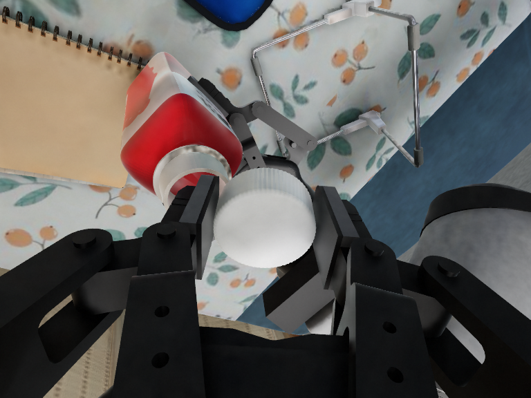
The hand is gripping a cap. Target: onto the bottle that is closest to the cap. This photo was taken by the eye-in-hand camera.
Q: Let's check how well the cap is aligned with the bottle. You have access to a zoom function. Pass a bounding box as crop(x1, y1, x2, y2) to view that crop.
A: crop(70, 60, 350, 340)
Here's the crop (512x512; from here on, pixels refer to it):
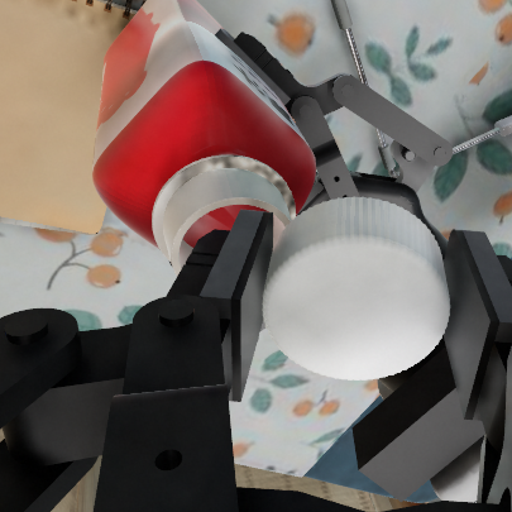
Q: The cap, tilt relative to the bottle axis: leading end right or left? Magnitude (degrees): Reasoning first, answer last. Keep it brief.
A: Leading end at (356, 271)
10 mm back along its center line: (356, 298)
If it were straight, that would be at (371, 297)
The difference has a component of 14.8 px left
At about 4.46 px/mm, that's 14.8 / 4.46 = 3.3 mm
Its tail end leans asin(3.3 / 10) = 19° that way, so its leading end points right
=> right, 19 degrees
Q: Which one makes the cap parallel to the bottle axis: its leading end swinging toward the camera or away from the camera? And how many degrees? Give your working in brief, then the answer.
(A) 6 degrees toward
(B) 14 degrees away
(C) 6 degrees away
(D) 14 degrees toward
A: If it were straight, the cap would be seen about 42° from end-on
It's seen about 36° from end-on
Its tail end leans 42 - 36 = 6° toward the camera, so its leading end points away from the camera
=> A
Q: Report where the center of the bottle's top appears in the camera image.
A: (236, 253)
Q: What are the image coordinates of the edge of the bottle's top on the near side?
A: (210, 203)
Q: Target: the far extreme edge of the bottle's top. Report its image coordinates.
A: (259, 296)
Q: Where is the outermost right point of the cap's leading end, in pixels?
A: (441, 252)
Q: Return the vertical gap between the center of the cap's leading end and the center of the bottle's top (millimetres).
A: 24.1 mm
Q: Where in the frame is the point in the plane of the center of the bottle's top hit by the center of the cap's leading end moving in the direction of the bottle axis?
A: (326, 220)
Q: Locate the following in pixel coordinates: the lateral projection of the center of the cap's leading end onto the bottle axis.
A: (254, 311)
